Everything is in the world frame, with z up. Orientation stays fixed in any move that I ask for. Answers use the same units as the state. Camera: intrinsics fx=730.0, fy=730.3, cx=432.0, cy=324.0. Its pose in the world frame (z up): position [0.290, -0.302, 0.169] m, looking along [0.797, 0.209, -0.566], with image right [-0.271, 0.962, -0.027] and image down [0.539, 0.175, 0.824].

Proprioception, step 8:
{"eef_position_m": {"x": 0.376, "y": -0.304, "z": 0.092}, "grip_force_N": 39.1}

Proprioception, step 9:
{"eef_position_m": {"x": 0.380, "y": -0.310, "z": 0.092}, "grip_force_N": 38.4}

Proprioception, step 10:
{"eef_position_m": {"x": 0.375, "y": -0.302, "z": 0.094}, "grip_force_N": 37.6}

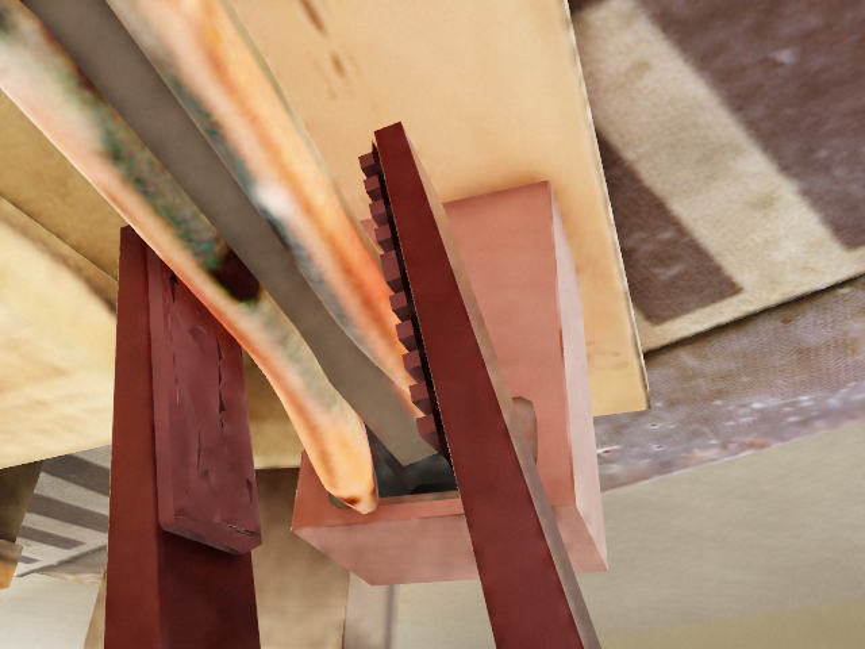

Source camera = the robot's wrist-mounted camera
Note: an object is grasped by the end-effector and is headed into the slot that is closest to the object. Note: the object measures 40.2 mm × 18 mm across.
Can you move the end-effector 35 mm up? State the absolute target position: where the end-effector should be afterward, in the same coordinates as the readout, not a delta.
{"x": 0.375, "y": -0.302, "z": 0.129}
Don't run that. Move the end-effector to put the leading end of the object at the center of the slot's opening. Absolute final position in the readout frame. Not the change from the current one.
{"x": 0.377, "y": -0.301, "z": 0.094}
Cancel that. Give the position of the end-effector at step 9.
{"x": 0.380, "y": -0.310, "z": 0.092}
